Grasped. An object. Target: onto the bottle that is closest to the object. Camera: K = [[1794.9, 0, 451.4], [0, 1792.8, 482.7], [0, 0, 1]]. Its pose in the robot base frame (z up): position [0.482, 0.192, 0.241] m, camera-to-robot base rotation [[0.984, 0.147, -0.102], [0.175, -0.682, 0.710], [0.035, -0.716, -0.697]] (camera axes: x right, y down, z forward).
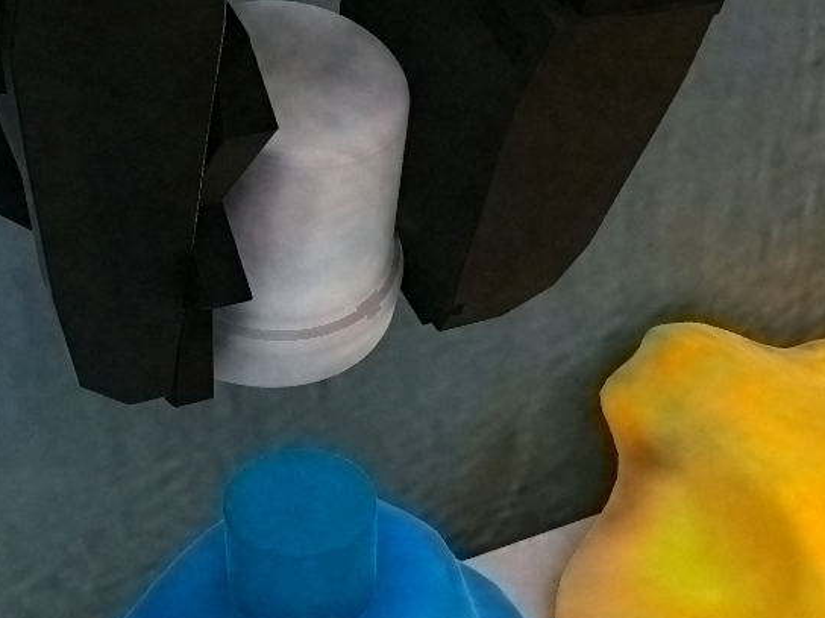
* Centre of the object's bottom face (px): (256, 281)
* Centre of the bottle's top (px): (299, 498)
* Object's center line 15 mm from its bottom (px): (278, 158)
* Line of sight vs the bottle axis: 45.3°
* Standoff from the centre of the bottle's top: 28 mm
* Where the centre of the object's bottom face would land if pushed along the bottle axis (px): (267, 504)
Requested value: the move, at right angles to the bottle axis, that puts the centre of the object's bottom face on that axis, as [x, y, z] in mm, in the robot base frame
[2.9, 1.6, 0.0]
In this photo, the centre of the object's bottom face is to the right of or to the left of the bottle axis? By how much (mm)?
3 mm left
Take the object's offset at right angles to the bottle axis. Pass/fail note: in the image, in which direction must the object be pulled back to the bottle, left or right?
Right
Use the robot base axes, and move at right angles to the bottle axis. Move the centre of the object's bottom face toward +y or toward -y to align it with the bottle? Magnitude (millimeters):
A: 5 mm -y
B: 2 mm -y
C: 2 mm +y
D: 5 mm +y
C
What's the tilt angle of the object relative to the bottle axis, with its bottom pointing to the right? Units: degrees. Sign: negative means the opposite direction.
-9.1
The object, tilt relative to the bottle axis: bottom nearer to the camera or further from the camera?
Further
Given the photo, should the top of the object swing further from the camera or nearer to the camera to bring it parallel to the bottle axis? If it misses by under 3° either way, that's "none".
Further
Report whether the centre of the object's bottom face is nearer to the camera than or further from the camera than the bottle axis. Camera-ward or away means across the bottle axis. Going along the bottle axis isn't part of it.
Nearer
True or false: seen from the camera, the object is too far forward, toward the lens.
True
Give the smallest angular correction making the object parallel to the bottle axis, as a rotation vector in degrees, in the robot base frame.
[-7, -11, 0]
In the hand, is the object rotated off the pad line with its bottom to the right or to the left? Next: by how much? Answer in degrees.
1.4° right
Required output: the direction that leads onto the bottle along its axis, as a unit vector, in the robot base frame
[0.00, 0.00, -1.00]
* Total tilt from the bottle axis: 13.4°
